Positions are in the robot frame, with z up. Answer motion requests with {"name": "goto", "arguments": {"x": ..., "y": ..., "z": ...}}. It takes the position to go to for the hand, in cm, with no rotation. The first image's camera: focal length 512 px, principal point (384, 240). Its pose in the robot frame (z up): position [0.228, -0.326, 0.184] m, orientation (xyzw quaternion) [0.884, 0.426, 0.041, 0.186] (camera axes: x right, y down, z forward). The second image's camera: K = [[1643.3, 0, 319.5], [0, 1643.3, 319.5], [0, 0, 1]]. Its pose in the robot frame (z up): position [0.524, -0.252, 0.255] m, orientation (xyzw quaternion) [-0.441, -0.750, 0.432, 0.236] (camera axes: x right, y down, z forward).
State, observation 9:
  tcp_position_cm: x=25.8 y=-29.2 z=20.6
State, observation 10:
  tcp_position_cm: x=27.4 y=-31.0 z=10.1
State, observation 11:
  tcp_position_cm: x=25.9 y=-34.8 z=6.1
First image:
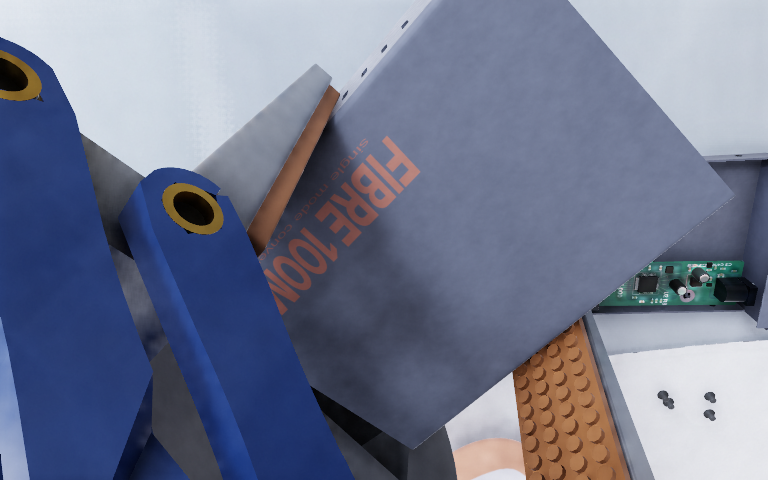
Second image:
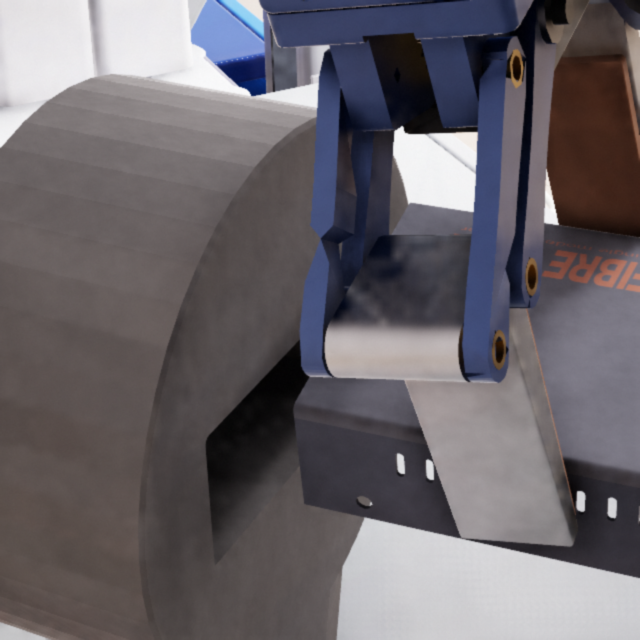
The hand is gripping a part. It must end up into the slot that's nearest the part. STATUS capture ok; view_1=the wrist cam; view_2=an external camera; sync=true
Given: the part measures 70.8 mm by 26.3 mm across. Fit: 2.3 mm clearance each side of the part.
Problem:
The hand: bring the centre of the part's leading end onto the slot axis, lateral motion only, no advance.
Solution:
{"name": "goto", "arguments": {"x": 26.9, "y": -34.7, "z": 4.9}}
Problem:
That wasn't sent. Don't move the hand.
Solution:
{"name": "goto", "arguments": {"x": 25.9, "y": -34.8, "z": 6.1}}
